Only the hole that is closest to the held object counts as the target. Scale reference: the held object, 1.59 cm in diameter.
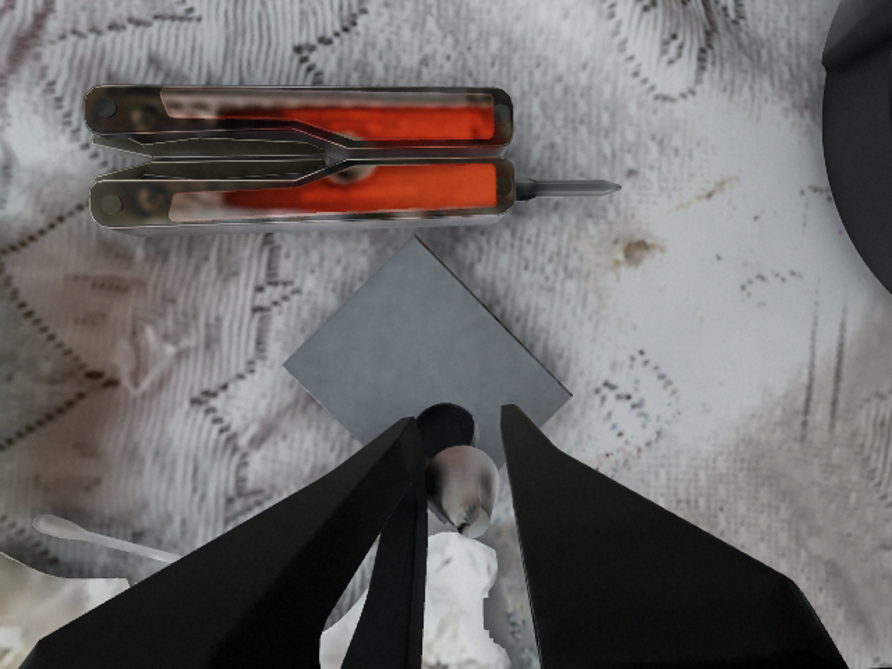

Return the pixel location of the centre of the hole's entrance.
(445, 437)
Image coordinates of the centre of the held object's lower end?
(461, 481)
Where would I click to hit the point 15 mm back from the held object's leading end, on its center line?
(471, 514)
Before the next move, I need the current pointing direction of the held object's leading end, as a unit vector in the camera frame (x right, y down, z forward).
[-0.10, -0.15, 0.98]
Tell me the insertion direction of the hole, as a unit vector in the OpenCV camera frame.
[-0.06, -0.04, 1.00]
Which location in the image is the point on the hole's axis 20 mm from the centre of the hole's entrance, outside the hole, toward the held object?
(450, 457)
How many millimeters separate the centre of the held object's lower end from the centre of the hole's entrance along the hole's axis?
Hard to tell when looking along the axis: probably 20 to 36 mm. A side view would settle it.
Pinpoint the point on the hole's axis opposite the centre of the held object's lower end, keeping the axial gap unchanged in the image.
(453, 466)
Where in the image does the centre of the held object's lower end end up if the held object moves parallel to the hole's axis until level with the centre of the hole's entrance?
(451, 449)
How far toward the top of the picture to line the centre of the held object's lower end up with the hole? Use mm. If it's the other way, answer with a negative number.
3.1
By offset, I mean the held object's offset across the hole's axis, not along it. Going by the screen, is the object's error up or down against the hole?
The error is down on the screen.
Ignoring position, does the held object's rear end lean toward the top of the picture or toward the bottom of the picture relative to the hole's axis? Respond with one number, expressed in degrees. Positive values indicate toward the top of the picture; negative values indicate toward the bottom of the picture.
-6.2
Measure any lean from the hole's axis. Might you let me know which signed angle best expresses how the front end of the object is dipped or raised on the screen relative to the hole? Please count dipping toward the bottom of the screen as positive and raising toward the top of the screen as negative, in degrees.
-6.2°
